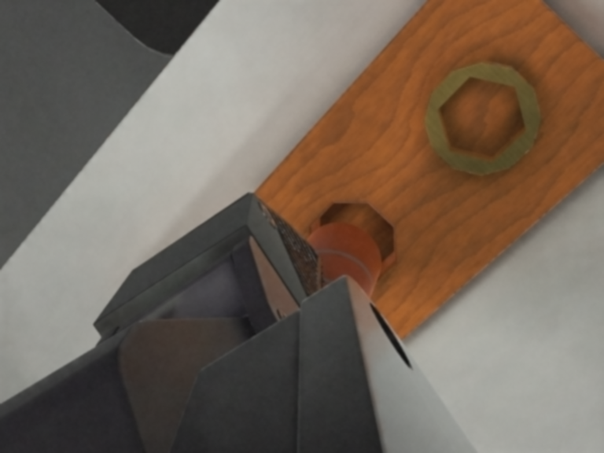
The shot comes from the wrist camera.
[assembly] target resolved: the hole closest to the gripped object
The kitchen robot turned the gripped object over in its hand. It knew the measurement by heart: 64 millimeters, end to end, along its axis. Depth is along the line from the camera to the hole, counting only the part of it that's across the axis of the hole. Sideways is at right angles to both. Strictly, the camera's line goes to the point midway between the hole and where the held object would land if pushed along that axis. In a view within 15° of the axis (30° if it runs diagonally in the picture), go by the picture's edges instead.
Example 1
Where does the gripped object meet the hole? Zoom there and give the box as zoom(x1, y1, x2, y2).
zoom(260, 150, 450, 340)
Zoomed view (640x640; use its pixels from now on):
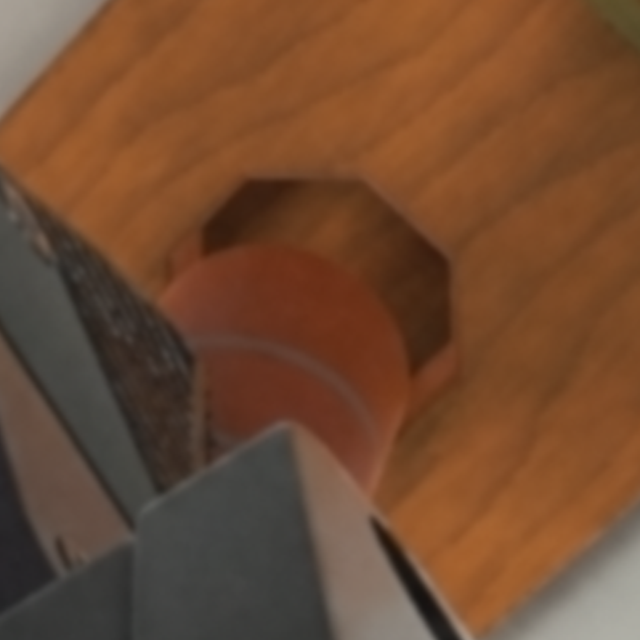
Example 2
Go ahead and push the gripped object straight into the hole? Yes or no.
No. Tilt the gripped object's back end 5° to the near side, pivoting on its leading end. Shift the gripped object 3 mm to the near side. Then guide it straight in.
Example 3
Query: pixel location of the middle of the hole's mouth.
(308, 316)
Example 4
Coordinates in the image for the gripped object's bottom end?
(277, 365)
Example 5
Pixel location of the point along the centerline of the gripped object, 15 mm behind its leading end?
(239, 437)
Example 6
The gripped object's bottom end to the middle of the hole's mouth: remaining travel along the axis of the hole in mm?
6 mm
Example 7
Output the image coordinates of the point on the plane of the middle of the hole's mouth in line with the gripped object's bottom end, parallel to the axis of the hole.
(288, 345)
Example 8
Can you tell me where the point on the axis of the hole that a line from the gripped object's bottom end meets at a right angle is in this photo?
(298, 336)
